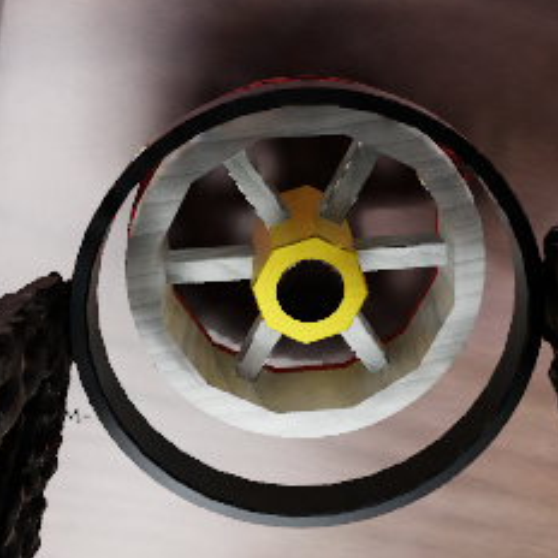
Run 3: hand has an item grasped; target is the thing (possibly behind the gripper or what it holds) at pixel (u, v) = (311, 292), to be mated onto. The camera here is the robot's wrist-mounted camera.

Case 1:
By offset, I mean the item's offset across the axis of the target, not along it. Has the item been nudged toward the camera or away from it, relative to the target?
Toward it
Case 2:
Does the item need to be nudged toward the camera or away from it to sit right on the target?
Away from it
